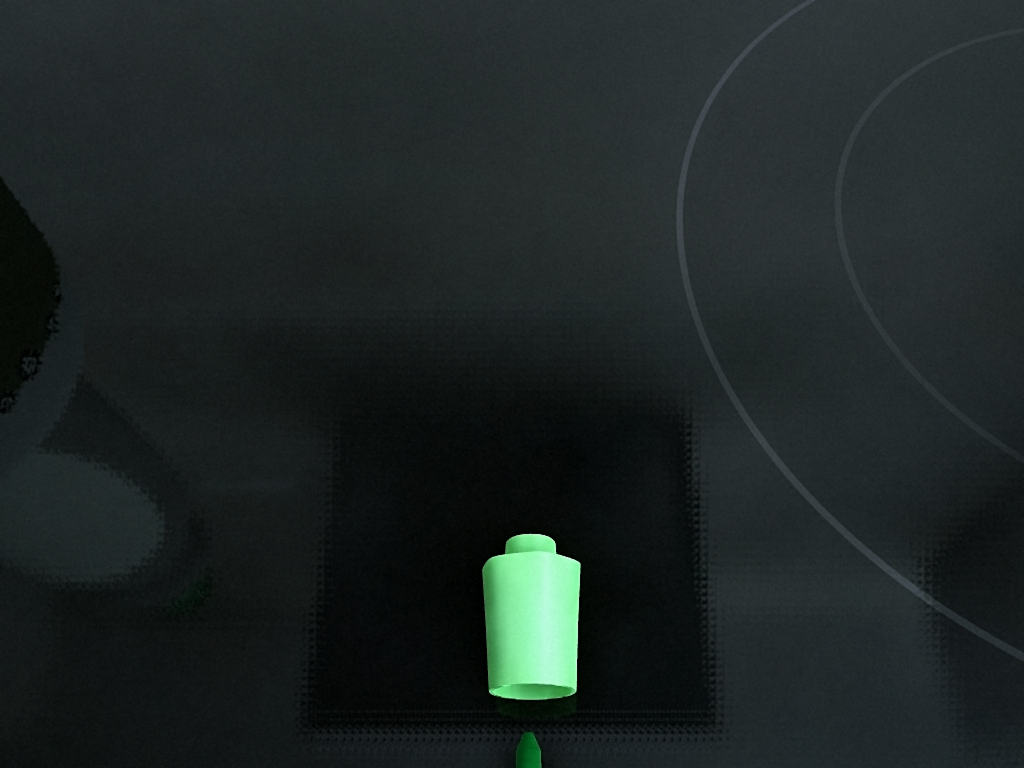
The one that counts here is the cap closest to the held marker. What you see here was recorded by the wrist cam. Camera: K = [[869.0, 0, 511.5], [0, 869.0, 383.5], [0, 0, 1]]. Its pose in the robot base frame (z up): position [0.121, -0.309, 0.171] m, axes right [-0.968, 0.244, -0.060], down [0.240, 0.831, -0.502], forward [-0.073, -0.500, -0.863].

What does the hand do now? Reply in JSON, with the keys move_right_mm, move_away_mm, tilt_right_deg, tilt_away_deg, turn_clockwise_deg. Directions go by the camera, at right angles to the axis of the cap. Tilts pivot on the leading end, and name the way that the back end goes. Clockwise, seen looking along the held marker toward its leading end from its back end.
{"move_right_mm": 0.8, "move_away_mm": -1.9, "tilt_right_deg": 0, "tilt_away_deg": 1, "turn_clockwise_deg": 0}

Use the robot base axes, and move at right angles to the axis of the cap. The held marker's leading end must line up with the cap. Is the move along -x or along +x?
-x

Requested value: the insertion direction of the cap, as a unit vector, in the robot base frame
[-0.24, -0.97, 0.00]

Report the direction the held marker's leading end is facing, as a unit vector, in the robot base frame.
[-0.25, -0.97, -0.01]

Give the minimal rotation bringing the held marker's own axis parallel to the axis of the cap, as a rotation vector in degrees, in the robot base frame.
[-1, 0, 0]

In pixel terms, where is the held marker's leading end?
(528,732)

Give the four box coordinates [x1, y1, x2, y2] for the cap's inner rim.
[493, 684, 571, 699]

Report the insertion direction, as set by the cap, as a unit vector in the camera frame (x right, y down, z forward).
[0.00, -0.87, 0.50]

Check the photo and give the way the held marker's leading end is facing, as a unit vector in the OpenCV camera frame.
[0.00, -0.86, 0.51]

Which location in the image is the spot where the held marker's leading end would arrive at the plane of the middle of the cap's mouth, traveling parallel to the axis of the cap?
(528,693)
